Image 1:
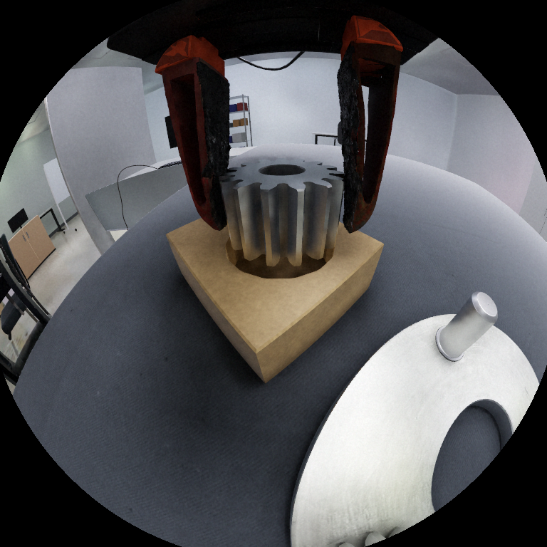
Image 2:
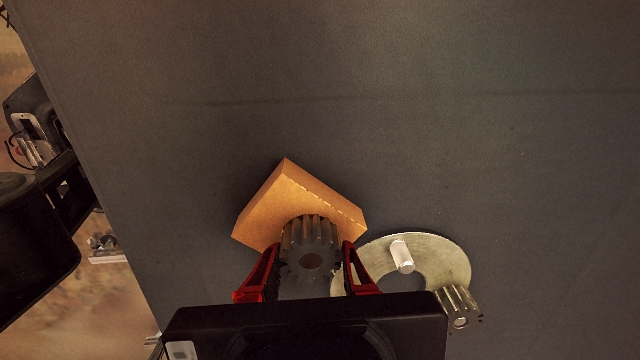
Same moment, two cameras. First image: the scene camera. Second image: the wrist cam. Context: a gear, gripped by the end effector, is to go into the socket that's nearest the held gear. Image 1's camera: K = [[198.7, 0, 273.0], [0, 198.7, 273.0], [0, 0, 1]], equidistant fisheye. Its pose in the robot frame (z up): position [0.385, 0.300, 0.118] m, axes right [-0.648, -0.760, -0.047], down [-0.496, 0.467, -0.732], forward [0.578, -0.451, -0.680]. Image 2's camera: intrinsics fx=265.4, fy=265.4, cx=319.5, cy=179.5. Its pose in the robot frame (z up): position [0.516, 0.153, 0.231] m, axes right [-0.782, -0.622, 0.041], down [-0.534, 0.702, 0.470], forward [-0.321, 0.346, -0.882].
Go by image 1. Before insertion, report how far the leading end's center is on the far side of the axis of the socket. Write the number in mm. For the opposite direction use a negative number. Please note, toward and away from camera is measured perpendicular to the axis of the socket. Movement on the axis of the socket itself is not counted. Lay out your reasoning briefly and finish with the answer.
Image 1: leading end at [283, 231], socket at [279, 240]
Image 2: leading end at [310, 236], socket at [309, 237]
Let g be the gap along the axis, d the offset away from image 1's camera, and s the offset to the right in image 1
s ≈ 1.4 mm
In image 1 it looks 3.3 mm out along the axis: 0.84 g + 0.55 d - 0.01 s = 3.3
In image 2 it looks -1.1 mm out along the axis: 0.65 g - 0.75 d - 0.14 s = -1.1
Solving: g = 2.0 mm, d = 3.0 mm
=> 3.0
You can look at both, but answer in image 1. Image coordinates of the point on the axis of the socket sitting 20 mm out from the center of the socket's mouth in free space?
[278, 191]
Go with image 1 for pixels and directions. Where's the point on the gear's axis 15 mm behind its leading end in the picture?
[282, 196]
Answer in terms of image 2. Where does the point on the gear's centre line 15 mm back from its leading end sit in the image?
[310, 250]
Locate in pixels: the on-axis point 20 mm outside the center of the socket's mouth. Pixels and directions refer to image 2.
[309, 256]
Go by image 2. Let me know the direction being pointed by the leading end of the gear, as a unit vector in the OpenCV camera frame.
[-0.05, -0.49, 0.87]
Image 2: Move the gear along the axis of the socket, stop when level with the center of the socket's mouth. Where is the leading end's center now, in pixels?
[310, 234]
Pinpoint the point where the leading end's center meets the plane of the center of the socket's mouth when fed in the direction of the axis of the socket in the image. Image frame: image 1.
[283, 236]
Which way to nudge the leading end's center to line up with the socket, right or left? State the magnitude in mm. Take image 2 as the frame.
0.8 mm left
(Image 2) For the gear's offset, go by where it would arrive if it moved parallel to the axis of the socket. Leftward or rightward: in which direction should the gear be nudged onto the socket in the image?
Leftward
